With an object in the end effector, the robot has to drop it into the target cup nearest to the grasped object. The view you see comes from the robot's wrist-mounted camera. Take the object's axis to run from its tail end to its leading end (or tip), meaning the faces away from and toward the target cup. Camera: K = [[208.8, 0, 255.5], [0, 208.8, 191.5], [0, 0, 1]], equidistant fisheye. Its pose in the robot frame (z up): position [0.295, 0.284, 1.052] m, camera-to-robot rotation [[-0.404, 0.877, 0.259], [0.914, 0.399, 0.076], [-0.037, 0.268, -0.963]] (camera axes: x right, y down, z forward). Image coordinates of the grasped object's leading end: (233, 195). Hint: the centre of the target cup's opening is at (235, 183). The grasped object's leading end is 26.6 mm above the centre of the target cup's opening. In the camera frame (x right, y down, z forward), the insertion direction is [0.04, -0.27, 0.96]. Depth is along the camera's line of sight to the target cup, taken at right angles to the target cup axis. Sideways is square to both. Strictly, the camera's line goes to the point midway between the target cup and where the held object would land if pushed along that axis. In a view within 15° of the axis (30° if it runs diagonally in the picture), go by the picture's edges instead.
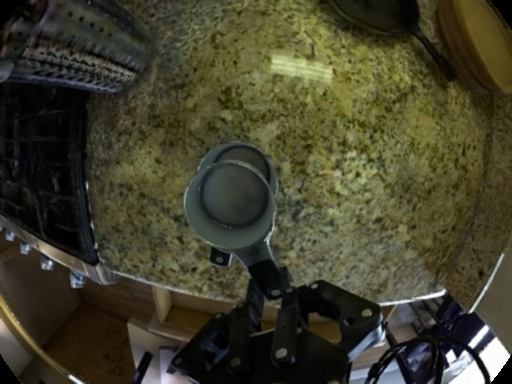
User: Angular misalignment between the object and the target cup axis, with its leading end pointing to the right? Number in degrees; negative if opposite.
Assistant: -1
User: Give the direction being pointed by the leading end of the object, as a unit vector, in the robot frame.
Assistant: [0.00, -0.02, -1.00]
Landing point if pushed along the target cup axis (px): (236, 188)
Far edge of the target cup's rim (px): (218, 216)
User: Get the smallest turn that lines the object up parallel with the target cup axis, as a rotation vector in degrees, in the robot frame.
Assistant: [1, 0, 0]
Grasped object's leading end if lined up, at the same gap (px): (231, 190)
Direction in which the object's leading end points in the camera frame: [0.02, -0.27, 0.96]
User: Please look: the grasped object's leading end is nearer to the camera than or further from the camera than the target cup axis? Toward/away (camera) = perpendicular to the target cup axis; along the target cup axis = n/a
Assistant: Further
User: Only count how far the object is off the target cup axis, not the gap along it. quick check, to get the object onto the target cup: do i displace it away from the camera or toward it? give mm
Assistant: toward the camera, 4.1 mm
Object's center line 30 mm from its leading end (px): (228, 207)
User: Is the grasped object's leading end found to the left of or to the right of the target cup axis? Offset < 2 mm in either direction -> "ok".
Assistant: Right
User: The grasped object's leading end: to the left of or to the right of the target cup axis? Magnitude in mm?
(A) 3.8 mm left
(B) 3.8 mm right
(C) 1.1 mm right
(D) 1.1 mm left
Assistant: B
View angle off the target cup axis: 15°
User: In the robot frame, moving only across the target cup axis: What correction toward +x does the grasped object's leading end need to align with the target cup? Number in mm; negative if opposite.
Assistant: -4.4
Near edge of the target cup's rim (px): (254, 147)
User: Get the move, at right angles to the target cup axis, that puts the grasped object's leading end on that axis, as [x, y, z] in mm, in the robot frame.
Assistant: [-4.4, -3.5, 0.0]
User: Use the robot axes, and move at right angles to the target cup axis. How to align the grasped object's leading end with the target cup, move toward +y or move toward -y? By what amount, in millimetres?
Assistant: -y, 3.5 mm
